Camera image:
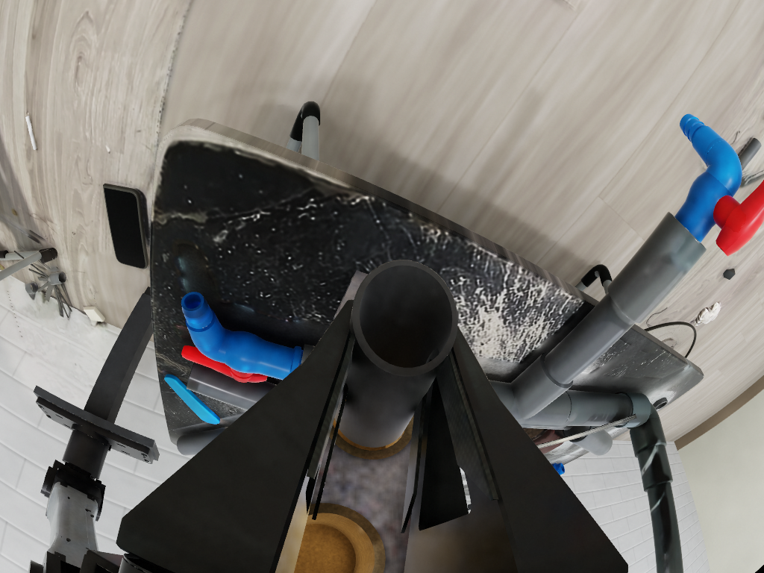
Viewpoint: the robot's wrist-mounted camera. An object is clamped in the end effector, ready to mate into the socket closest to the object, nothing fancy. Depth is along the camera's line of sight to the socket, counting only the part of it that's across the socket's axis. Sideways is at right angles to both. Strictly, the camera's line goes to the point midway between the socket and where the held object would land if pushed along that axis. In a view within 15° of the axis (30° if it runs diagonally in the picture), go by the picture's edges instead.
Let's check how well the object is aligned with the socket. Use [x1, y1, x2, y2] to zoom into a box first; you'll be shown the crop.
[250, 200, 520, 470]
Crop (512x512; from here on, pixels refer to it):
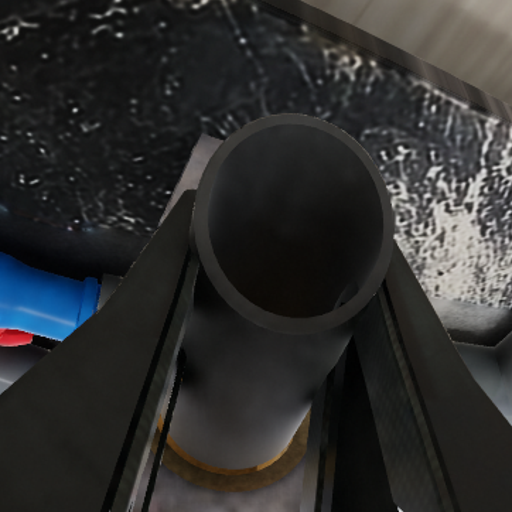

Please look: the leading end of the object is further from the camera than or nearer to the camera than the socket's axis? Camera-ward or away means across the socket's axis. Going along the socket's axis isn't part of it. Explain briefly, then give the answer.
Leading end at [229, 405], socket at [226, 405]
Gap along the axis ≈ 3.9 mm
Pushed straight in, it lands at [225, 413]
Its miss has a component of 7.7 px nearer to the camera
Scale that way ≈ 4.44 px/mm
Offset = 7.7 / 4.44 = 1.7 mm
=> Nearer

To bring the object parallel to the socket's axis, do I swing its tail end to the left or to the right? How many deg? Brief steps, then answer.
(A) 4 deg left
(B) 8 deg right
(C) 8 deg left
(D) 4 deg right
Leading end at [229, 405]
50 mm back along its center line: [292, 234]
If it were straight, that would be at [316, 242]
The difference has a component of 24.9 px to the left
At about 7.6 px/mm, that's 24.9 / 7.6 = 3.3 mm
Its tail end leans asin(3.3 / 50) = 4° that way, so its leading end points to the right
=> D

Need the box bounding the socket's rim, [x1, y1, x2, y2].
[152, 342, 297, 474]

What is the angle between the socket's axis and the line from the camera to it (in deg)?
28

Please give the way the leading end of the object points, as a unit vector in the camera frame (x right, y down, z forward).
[-0.19, 0.73, 0.66]

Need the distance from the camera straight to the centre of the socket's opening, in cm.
13.1 cm

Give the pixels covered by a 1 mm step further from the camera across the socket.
4.4
